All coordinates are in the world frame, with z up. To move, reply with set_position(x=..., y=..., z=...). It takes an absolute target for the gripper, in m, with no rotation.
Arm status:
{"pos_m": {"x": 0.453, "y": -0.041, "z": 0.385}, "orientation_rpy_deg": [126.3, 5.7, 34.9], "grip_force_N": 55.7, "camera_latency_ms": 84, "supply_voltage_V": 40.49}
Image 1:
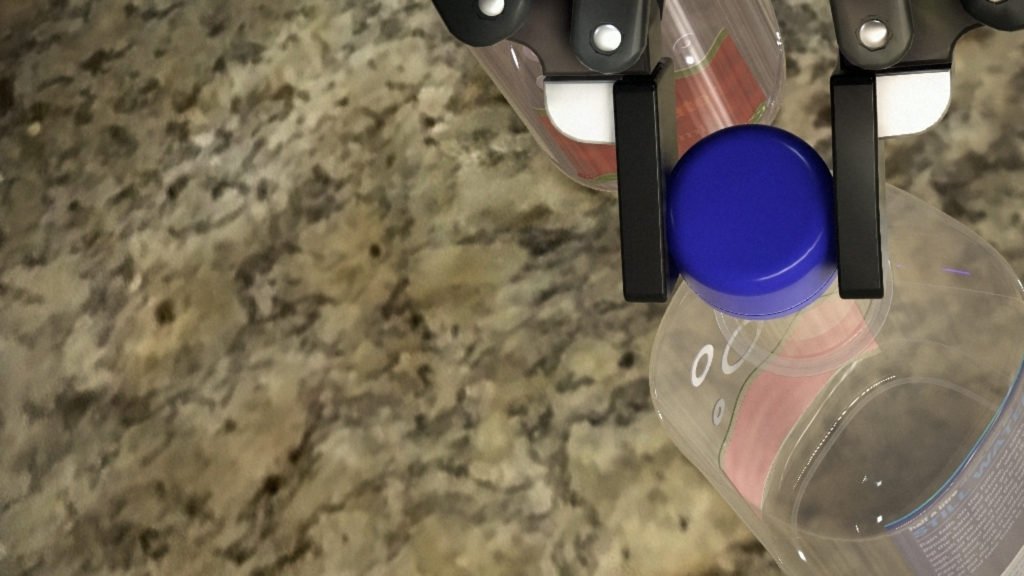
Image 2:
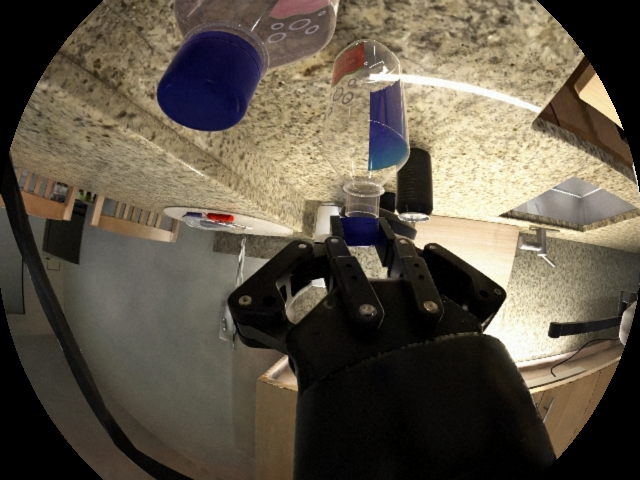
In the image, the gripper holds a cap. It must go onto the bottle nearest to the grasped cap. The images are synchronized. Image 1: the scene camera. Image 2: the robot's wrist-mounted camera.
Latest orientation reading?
[126.3, 5.7, 34.9]
